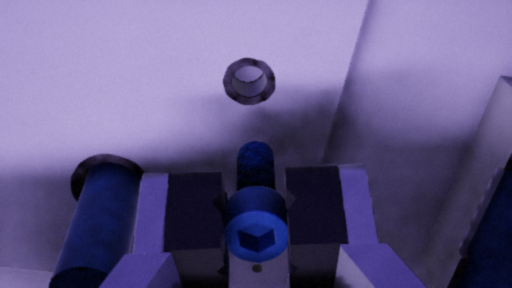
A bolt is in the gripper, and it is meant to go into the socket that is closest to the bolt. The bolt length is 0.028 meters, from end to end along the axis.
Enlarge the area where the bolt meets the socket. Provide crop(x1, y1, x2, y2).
crop(170, 0, 420, 250)
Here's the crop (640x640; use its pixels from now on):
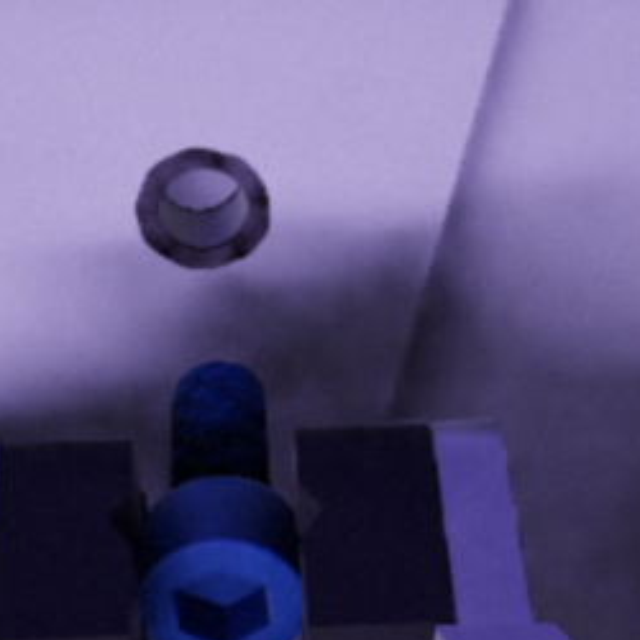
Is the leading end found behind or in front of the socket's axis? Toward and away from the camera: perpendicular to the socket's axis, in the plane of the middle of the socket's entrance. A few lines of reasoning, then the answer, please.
Leading end at (218, 396), socket at (203, 210)
Gap along the axis ≈ 23.7 mm
Pushed straight in, it lands at (207, 271)
Its miss has a component of 60.9 px away from the viewer
Scale that way ≈ 9.06 px/mm
Offset = 60.9 / 9.06 = 6.7 mm
So: behind
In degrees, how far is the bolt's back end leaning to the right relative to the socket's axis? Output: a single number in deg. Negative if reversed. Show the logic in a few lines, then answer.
Leading end at (218, 396)
20 mm back along its center line: (221, 539)
If it were straight, that would be at (231, 536)
The difference has a component of 10.3 px to the left
At about 13.18 px/mm, that's 10.3 / 13.18 = 0.8 mm
Its back end leans asin(0.8 / 20) = 2° that way, so its leading end points to the right
So: -2
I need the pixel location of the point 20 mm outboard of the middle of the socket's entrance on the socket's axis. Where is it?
(212, 308)
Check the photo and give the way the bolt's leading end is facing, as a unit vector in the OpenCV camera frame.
[-0.01, -0.53, 0.85]
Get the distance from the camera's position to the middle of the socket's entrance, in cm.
15.0 cm
